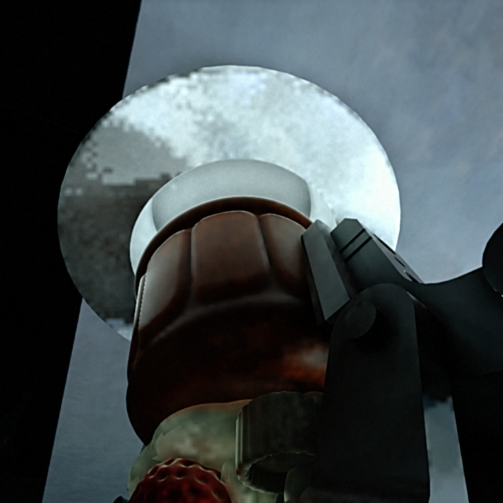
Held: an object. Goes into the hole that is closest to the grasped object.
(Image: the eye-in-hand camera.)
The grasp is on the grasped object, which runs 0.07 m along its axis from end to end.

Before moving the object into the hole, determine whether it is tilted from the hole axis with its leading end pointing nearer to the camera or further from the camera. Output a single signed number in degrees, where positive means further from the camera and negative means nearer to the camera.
-1
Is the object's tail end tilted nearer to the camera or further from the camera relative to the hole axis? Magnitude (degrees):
Further, 1°
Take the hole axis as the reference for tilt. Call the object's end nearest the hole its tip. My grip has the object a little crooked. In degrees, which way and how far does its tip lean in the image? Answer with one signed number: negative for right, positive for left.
2°
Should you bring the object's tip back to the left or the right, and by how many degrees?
The right, 2°
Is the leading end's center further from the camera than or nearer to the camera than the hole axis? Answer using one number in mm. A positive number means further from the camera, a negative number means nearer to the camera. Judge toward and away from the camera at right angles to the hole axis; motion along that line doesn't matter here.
7.7
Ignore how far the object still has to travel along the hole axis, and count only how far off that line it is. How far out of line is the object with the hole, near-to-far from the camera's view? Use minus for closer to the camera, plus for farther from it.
+7.7 mm
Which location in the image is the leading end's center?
[238, 283]
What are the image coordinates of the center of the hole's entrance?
[237, 260]
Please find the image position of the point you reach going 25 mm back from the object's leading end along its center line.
[247, 342]
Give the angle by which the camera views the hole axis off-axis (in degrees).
33°
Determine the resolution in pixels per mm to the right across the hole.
3.1
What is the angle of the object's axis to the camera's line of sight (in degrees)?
38°
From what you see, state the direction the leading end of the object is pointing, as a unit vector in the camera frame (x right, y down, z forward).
[-0.13, -0.53, 0.84]
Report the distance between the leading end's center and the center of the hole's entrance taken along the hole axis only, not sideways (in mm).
2.2 mm
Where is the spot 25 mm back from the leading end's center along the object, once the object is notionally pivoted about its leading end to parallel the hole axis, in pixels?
[243, 341]
